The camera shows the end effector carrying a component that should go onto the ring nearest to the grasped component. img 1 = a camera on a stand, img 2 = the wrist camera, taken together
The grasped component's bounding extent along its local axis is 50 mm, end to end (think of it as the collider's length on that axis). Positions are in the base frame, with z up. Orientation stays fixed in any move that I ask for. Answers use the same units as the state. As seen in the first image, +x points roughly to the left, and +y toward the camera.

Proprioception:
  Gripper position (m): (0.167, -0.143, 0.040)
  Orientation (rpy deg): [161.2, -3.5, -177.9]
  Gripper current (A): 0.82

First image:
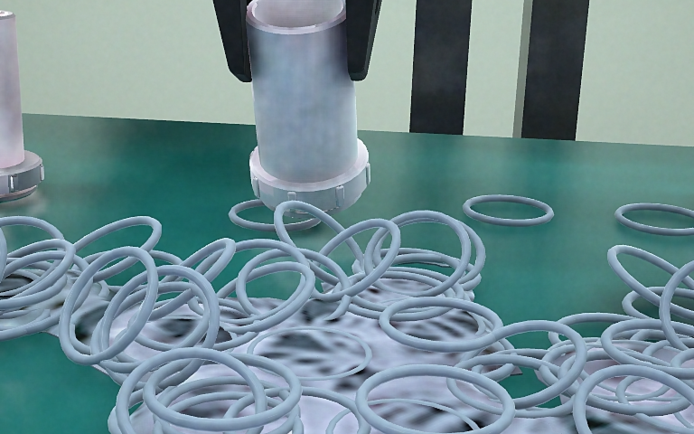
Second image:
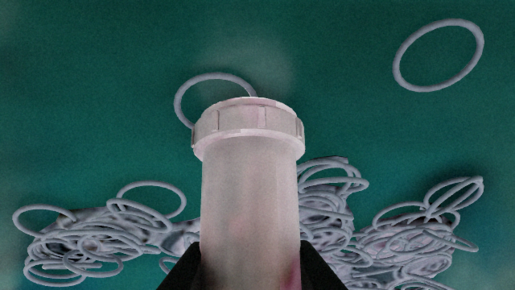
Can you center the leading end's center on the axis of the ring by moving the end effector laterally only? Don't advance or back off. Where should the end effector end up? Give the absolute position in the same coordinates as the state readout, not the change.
(0.176, -0.142, 0.040)
